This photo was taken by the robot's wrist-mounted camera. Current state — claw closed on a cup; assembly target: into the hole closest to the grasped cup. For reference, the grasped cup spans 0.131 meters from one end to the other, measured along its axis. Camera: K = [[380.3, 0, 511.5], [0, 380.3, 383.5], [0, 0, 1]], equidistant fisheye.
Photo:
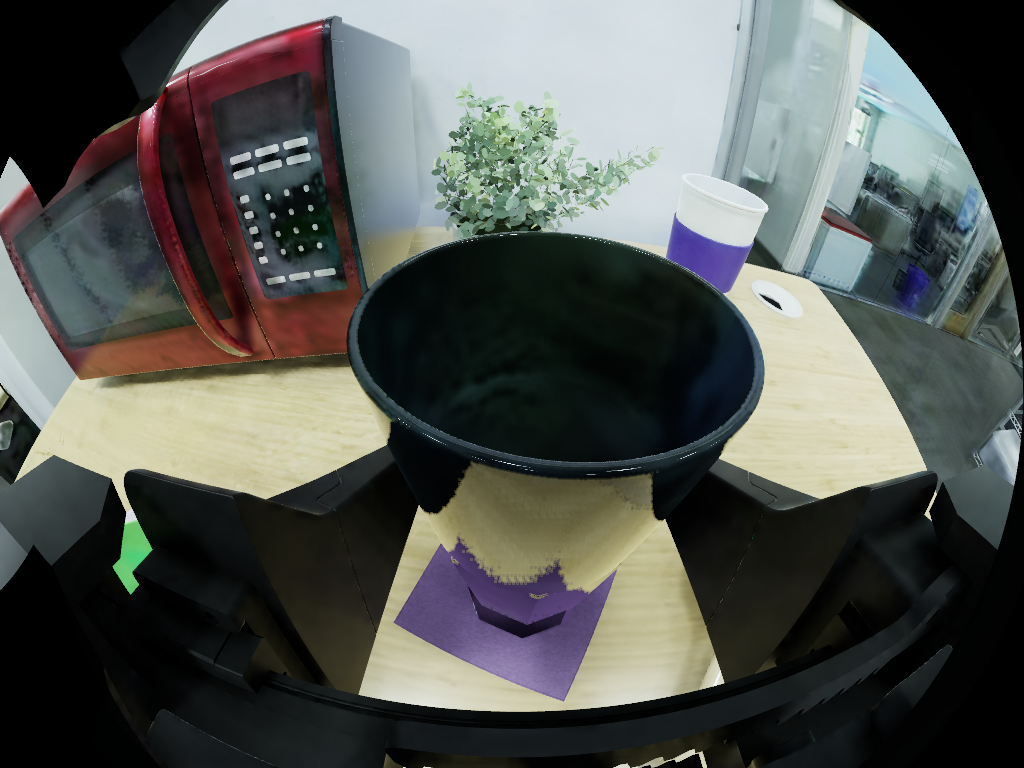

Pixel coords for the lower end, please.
[528, 568]
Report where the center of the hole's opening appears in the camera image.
[524, 580]
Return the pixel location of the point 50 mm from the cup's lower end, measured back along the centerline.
[536, 517]
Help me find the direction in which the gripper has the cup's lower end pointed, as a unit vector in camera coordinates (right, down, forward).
[-0.02, 0.74, 0.67]
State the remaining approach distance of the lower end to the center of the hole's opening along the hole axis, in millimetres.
Can't tell exactly when looking along the axis: about 10 to 31 mm. A side view would help.
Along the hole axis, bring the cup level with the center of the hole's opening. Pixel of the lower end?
[524, 580]
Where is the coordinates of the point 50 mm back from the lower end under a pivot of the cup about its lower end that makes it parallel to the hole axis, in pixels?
[537, 531]
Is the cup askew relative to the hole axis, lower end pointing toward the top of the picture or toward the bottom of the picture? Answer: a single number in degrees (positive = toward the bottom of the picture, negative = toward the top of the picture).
6
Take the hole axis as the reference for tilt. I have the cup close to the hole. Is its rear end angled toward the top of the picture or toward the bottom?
Top
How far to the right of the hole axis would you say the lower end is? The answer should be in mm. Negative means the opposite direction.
0.2
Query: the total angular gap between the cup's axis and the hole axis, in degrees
6 degrees
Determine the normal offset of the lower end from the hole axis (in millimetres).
0.2 mm
